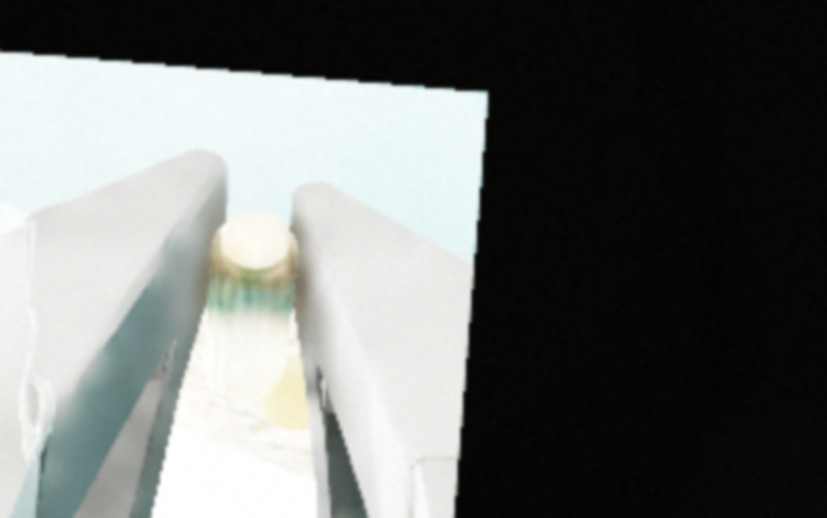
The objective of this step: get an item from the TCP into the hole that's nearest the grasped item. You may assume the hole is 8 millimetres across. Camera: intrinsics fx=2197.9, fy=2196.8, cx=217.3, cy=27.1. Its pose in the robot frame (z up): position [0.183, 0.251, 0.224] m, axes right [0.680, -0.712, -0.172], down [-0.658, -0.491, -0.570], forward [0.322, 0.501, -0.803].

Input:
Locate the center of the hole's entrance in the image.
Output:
(298, 392)
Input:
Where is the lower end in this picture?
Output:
(243, 374)
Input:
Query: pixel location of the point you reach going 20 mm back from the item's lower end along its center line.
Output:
(253, 266)
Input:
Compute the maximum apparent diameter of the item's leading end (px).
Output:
75 px
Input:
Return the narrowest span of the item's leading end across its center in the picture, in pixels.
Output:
66 px
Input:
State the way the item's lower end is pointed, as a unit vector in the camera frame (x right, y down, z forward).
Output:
[-0.04, 0.60, 0.80]
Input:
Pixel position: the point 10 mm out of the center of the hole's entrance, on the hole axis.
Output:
(282, 345)
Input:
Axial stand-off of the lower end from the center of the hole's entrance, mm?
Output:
3.6 mm
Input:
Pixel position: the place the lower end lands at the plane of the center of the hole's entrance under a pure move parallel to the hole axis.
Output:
(249, 390)
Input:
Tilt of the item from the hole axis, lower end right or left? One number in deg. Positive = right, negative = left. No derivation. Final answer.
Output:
-12
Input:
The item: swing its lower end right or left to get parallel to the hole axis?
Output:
Right
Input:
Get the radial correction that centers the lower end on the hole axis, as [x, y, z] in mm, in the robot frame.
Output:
[2.9, -3.9, 0.0]
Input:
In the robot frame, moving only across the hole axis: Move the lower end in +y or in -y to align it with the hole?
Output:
-y
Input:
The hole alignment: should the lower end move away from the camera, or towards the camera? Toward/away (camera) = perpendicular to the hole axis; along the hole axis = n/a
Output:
Towards
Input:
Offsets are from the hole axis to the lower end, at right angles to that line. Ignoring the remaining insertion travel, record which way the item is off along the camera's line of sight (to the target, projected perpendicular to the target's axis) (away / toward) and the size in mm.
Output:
Away, 2.0 mm
